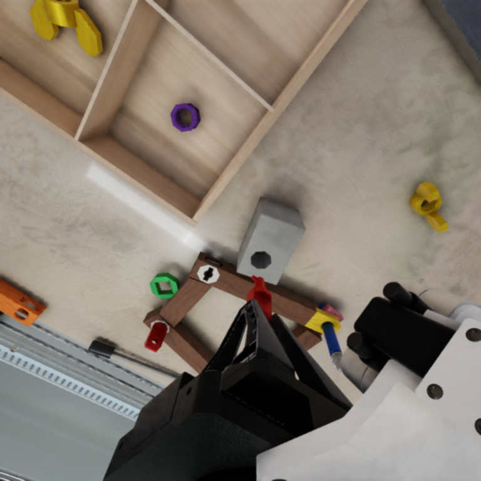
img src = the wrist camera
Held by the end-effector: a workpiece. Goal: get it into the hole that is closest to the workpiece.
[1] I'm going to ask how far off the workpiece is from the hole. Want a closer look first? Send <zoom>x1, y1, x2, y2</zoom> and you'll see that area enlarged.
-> <zoom>200, 240, 310, 350</zoom>
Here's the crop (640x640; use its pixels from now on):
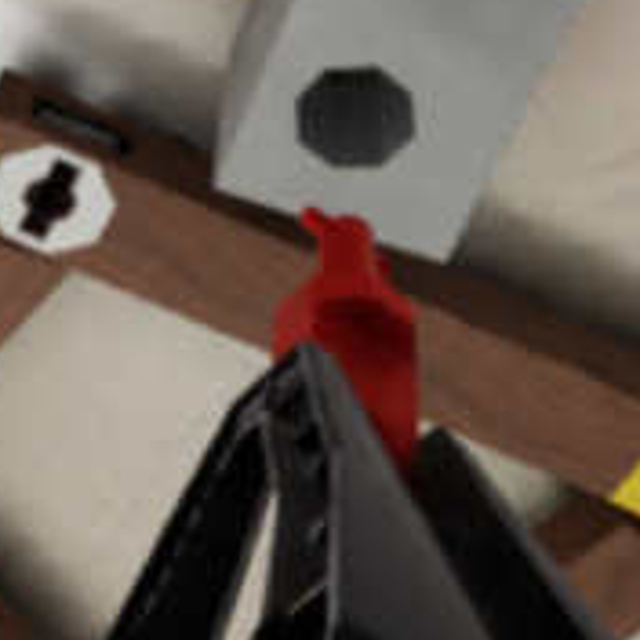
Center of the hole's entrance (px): (354, 118)
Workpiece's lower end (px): (346, 231)
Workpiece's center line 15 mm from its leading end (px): (346, 297)
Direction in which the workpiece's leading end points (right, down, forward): [0.07, -0.46, 0.88]
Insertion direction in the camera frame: [0.05, -0.47, 0.88]
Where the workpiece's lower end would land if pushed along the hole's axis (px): (344, 109)

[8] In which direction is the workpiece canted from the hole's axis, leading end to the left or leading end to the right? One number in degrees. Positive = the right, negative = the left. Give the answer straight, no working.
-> 1

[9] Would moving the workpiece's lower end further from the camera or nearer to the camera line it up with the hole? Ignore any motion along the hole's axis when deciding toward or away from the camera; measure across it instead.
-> Further

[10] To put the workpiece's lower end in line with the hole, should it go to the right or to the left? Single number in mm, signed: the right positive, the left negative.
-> 1.6

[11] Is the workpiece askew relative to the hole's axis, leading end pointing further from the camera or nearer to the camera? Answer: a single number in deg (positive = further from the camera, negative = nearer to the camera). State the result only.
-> 0
